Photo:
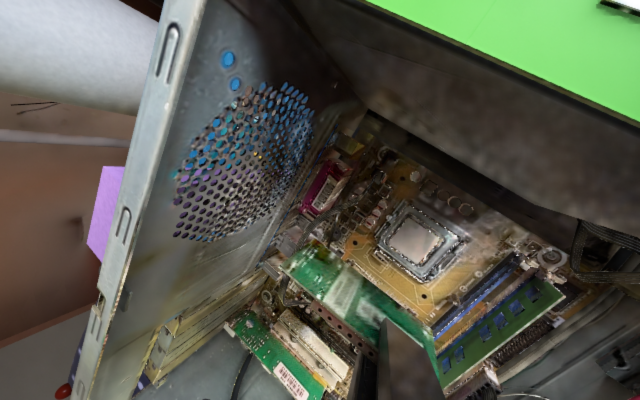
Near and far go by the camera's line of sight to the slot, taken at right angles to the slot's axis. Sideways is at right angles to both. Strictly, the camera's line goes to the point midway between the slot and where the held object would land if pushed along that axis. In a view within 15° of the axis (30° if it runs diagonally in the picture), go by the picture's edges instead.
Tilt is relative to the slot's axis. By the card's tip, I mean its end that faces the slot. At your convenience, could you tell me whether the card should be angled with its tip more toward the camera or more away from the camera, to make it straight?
Away
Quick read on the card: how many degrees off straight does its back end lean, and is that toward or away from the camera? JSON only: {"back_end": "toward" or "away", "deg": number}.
{"back_end": "away", "deg": 2}
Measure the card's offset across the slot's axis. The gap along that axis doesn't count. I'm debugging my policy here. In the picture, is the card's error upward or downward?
Upward
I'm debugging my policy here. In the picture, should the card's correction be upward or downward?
Downward
